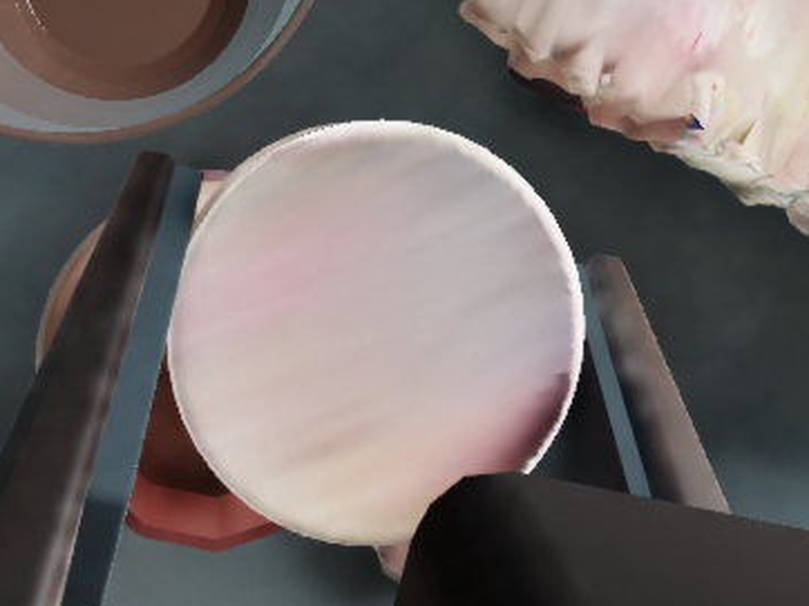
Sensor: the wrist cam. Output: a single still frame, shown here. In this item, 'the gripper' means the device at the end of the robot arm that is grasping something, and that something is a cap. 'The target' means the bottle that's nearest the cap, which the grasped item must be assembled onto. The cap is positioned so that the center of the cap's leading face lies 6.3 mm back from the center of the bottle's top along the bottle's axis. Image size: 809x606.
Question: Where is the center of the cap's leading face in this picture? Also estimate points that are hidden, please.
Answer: (356, 303)
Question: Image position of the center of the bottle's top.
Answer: (218, 397)
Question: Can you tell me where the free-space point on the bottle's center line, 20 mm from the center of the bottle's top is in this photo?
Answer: (221, 444)
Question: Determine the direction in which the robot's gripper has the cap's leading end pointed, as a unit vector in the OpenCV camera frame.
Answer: [-0.17, 0.03, 0.98]
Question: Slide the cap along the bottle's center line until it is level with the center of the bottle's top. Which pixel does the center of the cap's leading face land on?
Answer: (348, 295)
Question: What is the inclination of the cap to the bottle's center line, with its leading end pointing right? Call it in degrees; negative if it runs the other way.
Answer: 0
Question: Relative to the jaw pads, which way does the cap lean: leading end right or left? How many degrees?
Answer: 0°
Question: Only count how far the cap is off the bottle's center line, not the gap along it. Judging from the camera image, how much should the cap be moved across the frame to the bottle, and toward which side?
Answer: 15 mm toward the left
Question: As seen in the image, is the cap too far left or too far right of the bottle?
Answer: Too far right
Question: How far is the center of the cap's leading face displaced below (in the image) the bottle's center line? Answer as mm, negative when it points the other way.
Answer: -11
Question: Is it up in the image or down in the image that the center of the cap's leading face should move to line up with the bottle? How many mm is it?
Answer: Down, 11 mm
